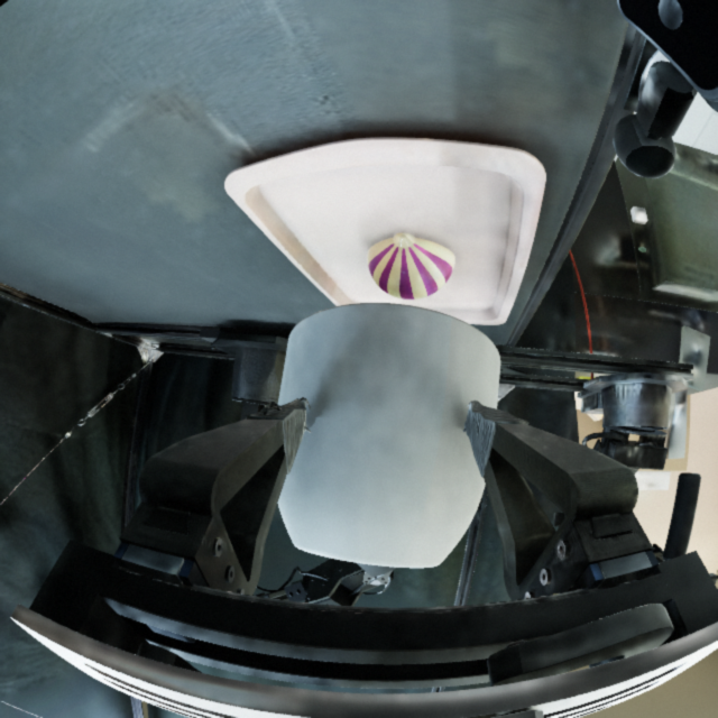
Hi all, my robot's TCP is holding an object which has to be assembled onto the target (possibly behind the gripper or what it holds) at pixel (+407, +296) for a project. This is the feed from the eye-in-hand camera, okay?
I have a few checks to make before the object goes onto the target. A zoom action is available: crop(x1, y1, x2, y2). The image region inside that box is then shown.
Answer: crop(220, 190, 530, 500)
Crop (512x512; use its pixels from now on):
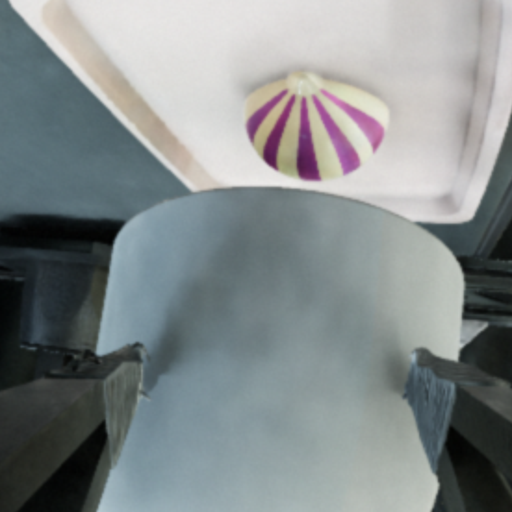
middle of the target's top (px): (309, 176)
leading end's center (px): (286, 283)
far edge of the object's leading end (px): (281, 343)
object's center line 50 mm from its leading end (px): (270, 419)
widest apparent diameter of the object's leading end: 349 px
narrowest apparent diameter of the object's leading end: 159 px
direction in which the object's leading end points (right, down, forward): [0.14, -0.89, 0.43]
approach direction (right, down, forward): [0.13, -0.97, 0.18]
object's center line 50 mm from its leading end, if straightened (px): (269, 422)
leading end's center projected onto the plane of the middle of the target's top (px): (299, 175)
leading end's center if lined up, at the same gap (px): (297, 284)
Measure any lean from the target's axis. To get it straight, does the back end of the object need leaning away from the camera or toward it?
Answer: Away from the camera
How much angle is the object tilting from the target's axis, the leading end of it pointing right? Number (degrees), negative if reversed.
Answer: 0
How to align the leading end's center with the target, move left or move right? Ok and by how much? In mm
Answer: right, 4 mm
